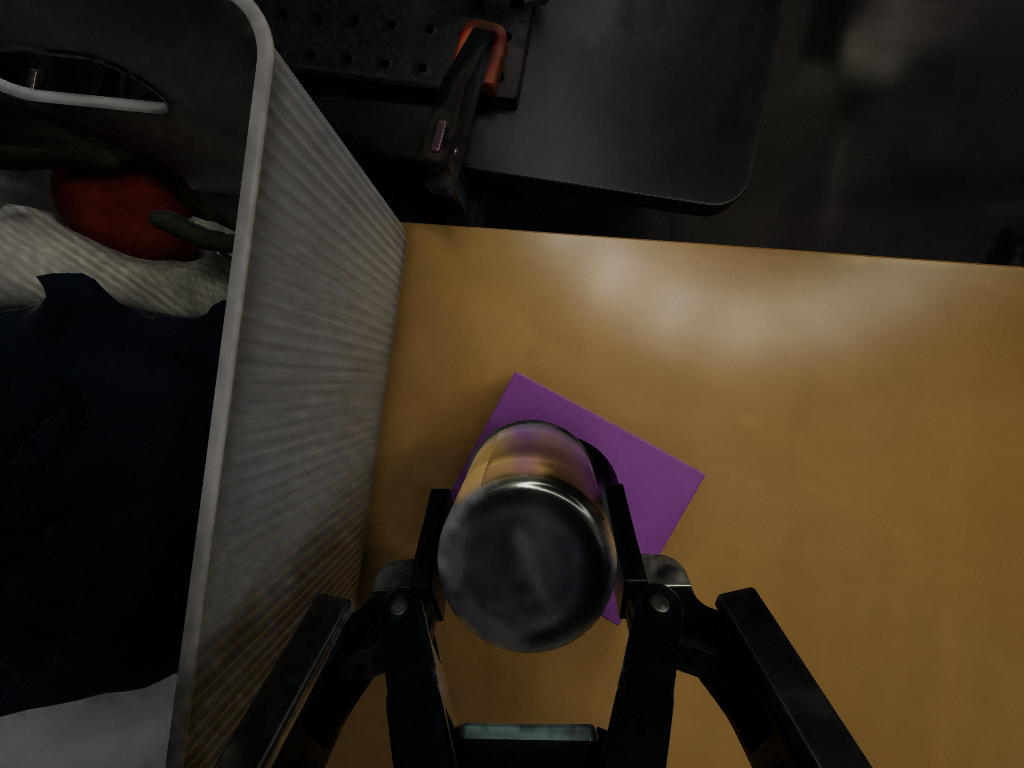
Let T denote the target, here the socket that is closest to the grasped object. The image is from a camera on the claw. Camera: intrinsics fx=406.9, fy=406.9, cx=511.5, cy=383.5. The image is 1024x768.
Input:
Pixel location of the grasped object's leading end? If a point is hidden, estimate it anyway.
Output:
(531, 485)
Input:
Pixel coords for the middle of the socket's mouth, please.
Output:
(558, 495)
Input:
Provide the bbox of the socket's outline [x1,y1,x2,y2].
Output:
[498, 435, 620, 556]
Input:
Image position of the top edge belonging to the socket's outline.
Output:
(558, 435)
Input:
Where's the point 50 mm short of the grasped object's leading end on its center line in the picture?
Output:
(529, 518)
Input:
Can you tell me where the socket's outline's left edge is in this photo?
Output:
(497, 494)
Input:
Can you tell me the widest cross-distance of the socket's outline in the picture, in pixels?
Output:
123 px
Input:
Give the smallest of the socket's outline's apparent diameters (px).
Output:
119 px
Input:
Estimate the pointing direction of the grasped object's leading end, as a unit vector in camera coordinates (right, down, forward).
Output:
[0.06, 0.00, 1.00]
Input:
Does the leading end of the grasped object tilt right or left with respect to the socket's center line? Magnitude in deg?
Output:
left, 1°
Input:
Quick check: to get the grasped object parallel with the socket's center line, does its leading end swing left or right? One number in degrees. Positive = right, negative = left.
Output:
1
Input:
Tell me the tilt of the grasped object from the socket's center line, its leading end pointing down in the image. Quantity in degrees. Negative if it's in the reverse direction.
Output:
1
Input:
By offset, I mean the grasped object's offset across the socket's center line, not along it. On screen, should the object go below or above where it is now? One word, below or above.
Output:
below
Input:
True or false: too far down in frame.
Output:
False
